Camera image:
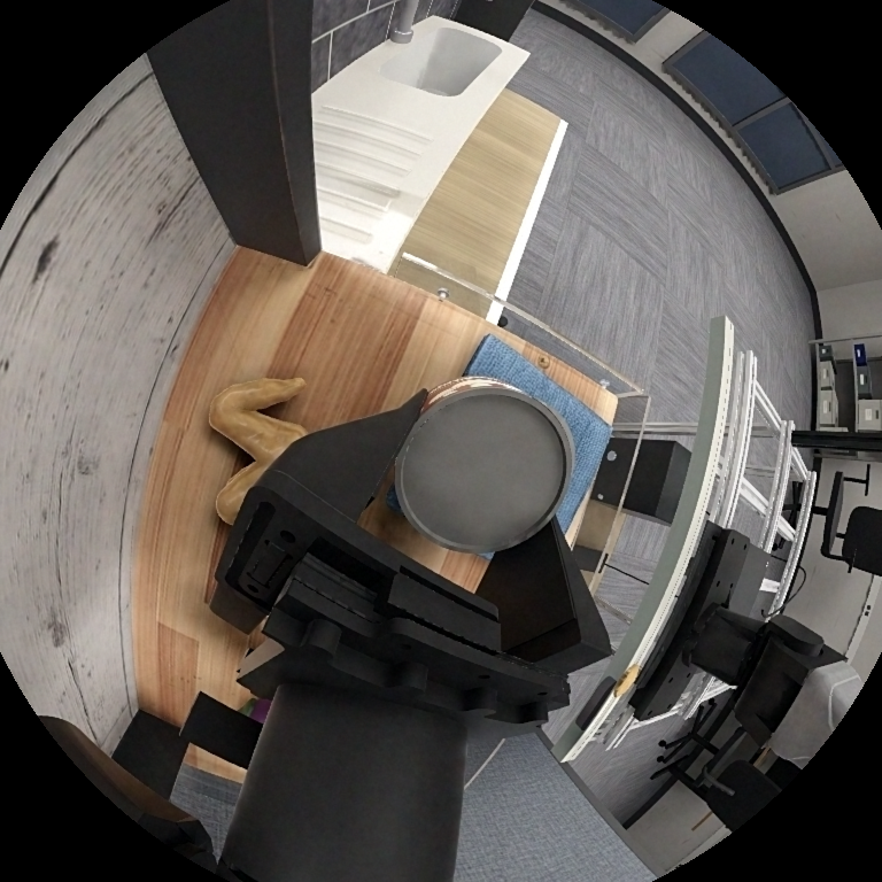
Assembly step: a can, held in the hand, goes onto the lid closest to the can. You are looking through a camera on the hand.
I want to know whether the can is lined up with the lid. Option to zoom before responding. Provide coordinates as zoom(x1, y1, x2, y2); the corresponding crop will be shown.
zoom(230, 190, 680, 640)
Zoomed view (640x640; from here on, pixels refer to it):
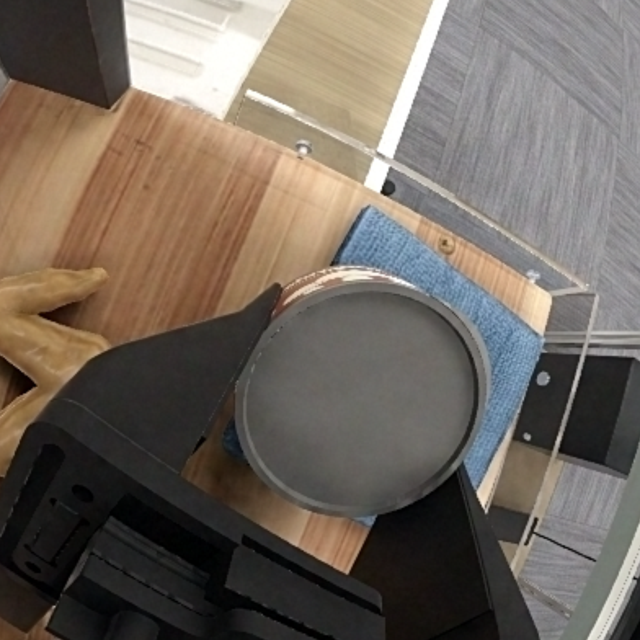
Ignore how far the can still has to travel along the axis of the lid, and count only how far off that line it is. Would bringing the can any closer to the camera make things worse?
Yes
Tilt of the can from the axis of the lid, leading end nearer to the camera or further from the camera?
further
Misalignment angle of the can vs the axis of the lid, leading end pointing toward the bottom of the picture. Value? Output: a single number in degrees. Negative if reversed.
-18
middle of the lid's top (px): [424, 383]
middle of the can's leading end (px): [347, 371]
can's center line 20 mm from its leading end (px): [358, 396]
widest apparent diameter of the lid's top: 173 px
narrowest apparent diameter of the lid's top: 147 px
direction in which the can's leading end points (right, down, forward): [-0.06, -0.31, 0.95]
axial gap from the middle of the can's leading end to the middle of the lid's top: 12.9 mm
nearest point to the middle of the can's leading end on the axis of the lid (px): [444, 387]
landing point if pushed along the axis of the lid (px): [333, 368]
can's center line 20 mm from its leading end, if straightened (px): [374, 376]
